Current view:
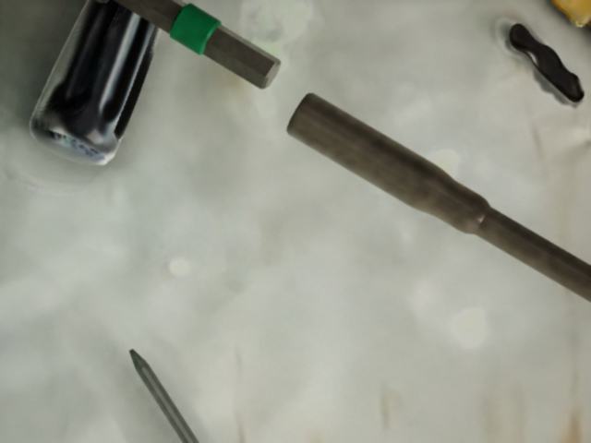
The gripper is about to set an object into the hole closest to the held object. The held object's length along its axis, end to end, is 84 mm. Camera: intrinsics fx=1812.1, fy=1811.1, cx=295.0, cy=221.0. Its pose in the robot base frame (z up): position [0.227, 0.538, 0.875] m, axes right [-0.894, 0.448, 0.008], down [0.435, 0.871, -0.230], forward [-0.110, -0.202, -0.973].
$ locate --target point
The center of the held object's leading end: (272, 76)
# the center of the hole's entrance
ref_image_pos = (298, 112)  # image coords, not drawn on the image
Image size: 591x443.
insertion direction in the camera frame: [0.85, 0.51, -0.13]
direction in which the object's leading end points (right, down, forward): [0.85, 0.52, -0.12]
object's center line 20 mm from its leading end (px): (207, 36)

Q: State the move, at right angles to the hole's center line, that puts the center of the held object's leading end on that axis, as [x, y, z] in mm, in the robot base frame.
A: [4.5, 2.8, 1.6]
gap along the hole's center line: 11 mm
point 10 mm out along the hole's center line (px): (264, 92)
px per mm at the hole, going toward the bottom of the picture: 4.0

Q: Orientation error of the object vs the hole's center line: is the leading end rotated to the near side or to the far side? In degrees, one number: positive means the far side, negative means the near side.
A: 0

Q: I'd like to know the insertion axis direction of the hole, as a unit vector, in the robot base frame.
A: [-0.53, 0.85, 0.02]
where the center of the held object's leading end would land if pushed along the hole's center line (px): (309, 97)

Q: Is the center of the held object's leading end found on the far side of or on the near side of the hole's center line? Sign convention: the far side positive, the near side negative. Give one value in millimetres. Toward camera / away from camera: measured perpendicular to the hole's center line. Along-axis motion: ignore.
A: 3

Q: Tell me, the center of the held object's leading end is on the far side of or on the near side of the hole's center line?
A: far side
